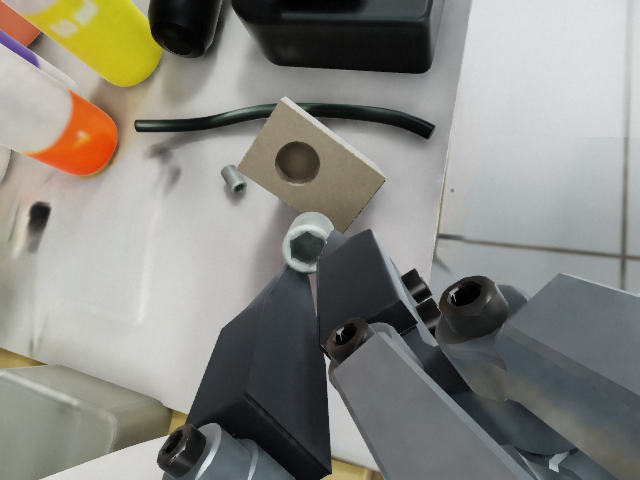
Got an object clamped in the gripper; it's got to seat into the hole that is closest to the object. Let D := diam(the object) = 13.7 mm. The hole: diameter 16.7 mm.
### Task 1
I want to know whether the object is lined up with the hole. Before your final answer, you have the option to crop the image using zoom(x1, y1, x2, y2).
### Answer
zoom(200, 120, 400, 320)
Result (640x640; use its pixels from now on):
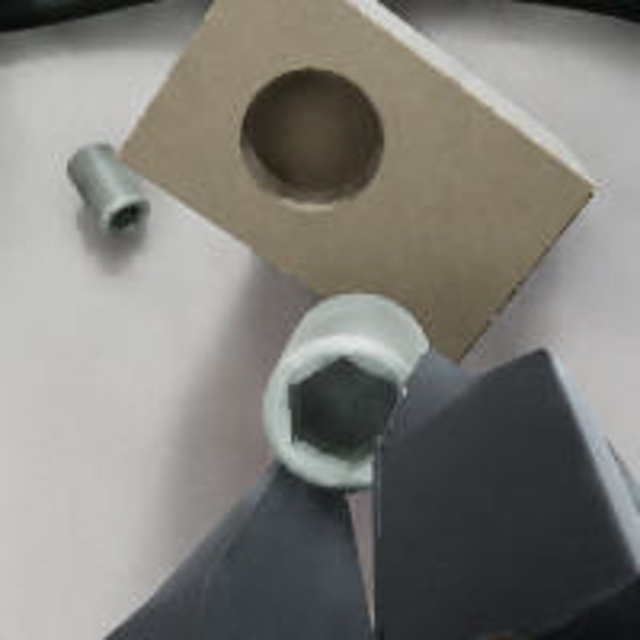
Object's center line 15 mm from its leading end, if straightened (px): [360, 427]
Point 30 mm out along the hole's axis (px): [301, 206]
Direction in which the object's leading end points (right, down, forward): [0.05, -0.29, 0.96]
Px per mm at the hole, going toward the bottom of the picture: 8.6
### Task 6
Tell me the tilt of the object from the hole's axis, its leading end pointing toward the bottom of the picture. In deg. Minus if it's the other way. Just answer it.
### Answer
6.2
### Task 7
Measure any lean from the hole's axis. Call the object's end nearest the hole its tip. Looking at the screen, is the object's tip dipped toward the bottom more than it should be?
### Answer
Yes
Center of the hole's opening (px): [312, 141]
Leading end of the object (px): [359, 361]
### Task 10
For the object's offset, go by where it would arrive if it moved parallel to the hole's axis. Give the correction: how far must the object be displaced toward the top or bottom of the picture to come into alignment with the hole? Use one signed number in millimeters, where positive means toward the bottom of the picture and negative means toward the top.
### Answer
-14.6 mm
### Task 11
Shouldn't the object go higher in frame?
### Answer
Yes
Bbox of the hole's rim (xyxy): [240, 68, 384, 212]
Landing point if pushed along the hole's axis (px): [358, 261]
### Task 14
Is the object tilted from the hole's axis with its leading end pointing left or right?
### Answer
Right
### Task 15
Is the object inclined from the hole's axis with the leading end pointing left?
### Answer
No
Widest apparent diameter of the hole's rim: 146 px
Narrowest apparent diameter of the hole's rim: 142 px
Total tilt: 7.6°
